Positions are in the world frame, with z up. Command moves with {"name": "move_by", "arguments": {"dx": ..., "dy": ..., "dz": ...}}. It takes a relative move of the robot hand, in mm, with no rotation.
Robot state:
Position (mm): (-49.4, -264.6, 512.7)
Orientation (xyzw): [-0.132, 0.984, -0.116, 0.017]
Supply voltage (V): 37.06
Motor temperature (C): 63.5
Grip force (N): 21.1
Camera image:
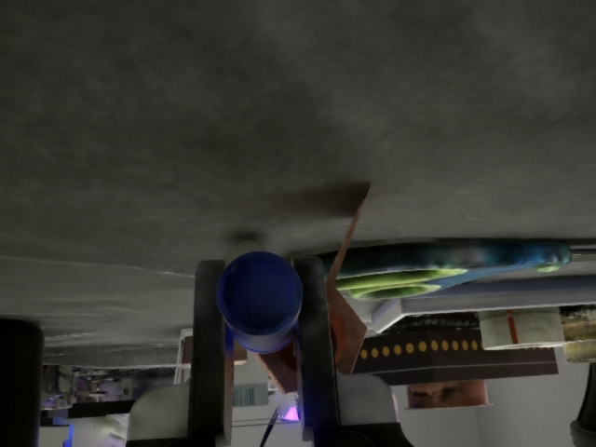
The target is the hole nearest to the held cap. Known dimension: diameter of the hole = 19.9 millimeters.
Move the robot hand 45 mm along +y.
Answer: {"name": "move_by", "arguments": {"dx": 0.0, "dy": 45.0, "dz": 0.0}}
